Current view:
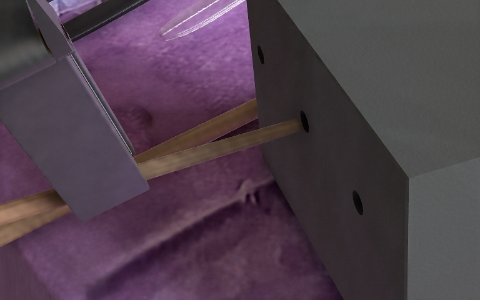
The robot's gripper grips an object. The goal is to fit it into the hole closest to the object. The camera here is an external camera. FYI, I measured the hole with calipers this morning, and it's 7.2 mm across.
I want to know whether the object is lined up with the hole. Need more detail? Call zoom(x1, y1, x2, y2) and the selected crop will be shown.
zoom(240, 90, 350, 200)
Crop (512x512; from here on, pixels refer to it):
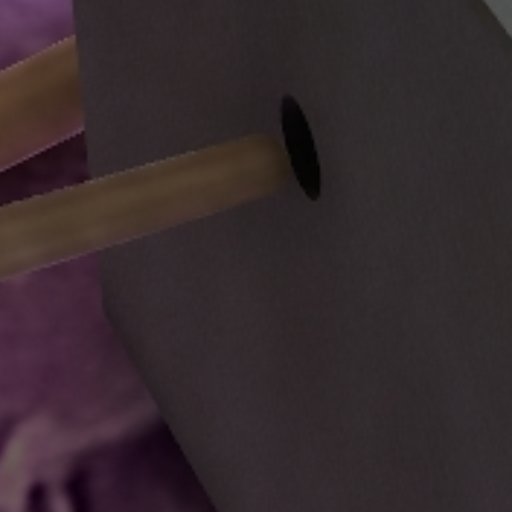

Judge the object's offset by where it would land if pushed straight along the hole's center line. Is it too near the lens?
Yes

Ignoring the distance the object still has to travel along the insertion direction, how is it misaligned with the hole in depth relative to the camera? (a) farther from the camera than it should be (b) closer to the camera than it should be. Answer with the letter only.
b

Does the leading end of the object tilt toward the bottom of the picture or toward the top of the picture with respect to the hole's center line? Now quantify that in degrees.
1.2 degrees up

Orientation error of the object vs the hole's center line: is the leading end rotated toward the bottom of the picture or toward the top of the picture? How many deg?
1.2 degrees up

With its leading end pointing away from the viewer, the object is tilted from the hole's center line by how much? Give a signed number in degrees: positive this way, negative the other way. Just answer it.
0.6

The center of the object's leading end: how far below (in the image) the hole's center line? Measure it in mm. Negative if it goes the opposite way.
0.4

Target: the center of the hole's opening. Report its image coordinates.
(300, 147)

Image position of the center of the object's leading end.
(286, 157)

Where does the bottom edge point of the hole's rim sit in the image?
(315, 201)

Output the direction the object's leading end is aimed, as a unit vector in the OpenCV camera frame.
[0.94, -0.28, 0.20]

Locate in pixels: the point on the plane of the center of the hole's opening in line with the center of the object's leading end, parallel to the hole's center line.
(313, 149)

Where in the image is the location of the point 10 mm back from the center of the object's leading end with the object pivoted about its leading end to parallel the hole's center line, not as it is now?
(140, 198)

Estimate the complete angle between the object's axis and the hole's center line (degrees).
1.3
